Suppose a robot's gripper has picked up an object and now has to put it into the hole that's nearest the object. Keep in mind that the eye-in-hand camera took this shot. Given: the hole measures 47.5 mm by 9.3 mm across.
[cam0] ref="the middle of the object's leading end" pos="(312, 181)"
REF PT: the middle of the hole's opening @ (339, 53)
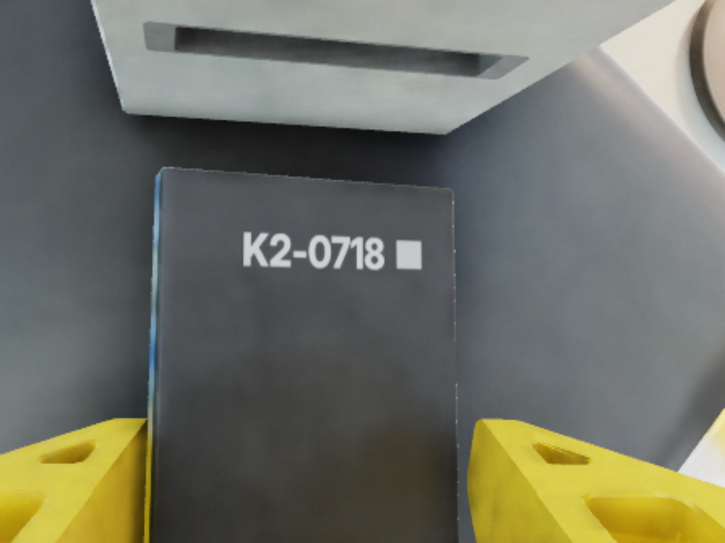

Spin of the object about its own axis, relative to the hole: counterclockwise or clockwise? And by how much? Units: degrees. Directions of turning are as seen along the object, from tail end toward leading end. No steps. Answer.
Clockwise, 9°
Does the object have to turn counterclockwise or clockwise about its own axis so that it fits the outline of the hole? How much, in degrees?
Counterclockwise, 9°
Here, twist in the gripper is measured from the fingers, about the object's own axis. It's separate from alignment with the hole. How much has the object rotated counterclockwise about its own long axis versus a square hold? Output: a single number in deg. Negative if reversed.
-21
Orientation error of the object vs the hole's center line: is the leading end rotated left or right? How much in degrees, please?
0°
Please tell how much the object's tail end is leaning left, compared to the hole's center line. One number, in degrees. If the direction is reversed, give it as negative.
0
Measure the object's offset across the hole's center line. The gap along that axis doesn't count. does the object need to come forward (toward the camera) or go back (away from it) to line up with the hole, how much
forward, 1.5 mm
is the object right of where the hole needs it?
no
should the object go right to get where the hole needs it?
yes
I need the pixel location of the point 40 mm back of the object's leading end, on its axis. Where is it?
(311, 464)
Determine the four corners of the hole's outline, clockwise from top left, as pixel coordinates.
(173, 26), (505, 56), (477, 76), (173, 50)
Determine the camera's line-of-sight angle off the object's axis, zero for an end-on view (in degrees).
80°
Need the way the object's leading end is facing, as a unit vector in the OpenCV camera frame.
[0.01, -0.99, 0.11]
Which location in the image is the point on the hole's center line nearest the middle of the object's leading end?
(338, 180)
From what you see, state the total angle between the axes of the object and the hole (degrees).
1°
